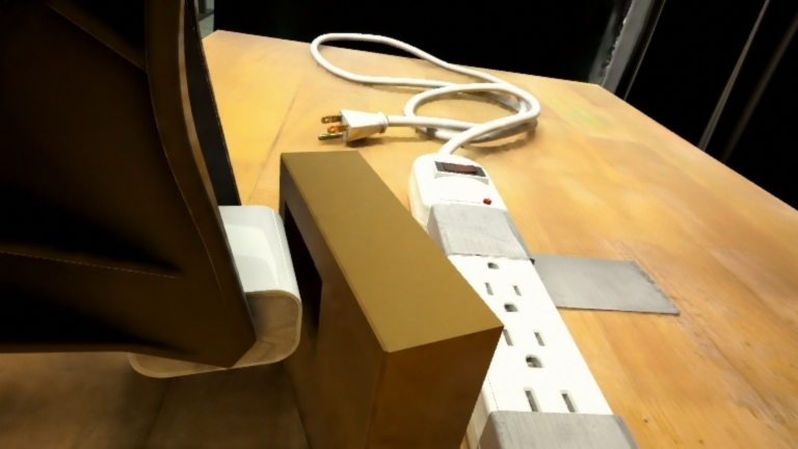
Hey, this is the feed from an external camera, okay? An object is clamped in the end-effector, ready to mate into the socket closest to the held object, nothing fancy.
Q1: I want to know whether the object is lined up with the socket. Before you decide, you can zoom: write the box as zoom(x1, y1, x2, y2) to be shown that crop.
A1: zoom(130, 140, 430, 440)
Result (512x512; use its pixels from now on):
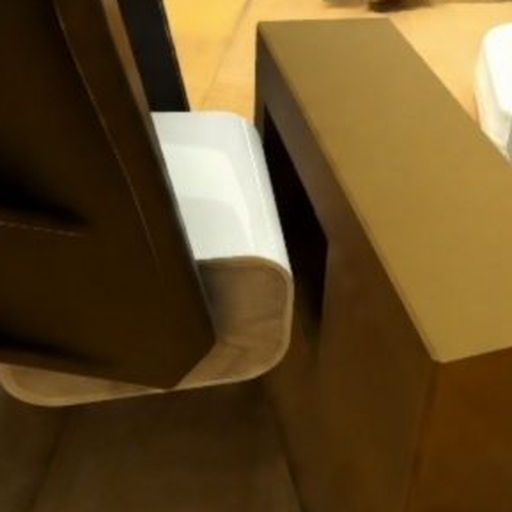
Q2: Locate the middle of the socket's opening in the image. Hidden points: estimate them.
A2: [289, 227]
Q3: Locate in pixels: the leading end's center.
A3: [274, 234]
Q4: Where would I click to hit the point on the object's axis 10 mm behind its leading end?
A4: [216, 238]
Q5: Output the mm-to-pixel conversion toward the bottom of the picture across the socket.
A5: 5.7
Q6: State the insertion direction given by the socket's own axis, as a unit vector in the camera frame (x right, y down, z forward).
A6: [0.90, -0.10, 0.43]
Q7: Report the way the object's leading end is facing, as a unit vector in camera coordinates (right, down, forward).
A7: [0.93, -0.03, 0.36]
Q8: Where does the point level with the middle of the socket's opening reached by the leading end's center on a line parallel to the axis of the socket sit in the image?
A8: [286, 232]
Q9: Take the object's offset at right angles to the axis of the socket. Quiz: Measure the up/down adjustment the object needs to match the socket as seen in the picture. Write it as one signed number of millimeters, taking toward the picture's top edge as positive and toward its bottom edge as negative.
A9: +0.8 mm
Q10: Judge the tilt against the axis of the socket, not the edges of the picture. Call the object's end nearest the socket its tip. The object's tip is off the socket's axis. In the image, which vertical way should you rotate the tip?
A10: Up
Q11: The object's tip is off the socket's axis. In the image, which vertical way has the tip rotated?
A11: Down
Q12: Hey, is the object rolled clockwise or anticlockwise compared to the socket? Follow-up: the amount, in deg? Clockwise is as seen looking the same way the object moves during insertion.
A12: 1 degree clockwise
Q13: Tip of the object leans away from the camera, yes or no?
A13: No
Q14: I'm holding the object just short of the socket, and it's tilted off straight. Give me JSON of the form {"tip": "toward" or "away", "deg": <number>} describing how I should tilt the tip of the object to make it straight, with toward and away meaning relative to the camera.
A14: {"tip": "away", "deg": 4}
